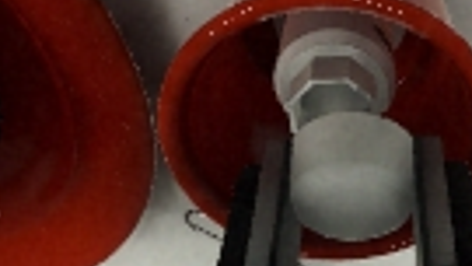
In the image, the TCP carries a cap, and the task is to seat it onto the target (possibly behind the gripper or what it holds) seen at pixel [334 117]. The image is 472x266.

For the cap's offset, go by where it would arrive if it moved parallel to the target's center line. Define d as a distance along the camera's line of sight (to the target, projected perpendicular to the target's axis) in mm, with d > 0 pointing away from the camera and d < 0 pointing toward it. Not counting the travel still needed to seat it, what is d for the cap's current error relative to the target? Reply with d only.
-1.9
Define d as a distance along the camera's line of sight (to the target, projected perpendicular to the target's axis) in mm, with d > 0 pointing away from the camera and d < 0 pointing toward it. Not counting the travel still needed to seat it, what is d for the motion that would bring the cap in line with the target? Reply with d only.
1.9
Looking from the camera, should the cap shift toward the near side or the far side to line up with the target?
Far side
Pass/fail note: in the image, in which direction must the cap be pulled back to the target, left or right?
Left
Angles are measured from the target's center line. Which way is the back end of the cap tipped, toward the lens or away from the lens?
Away from the lens
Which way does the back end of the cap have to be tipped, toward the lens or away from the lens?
Toward the lens
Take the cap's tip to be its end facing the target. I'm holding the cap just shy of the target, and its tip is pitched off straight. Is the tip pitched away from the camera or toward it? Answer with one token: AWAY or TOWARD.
TOWARD
